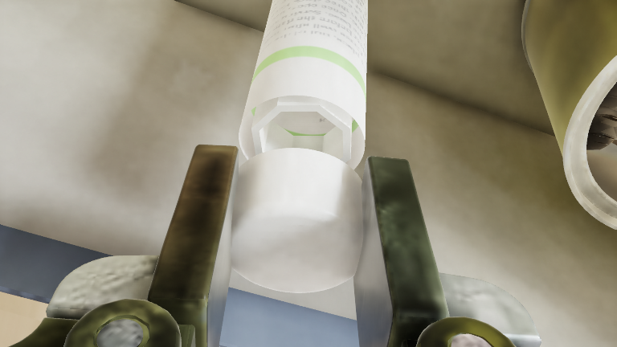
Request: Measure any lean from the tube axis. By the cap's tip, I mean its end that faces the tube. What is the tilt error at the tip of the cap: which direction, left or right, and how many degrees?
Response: Left, 2°
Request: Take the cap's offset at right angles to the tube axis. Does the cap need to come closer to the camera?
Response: Yes.
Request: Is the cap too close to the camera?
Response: No.
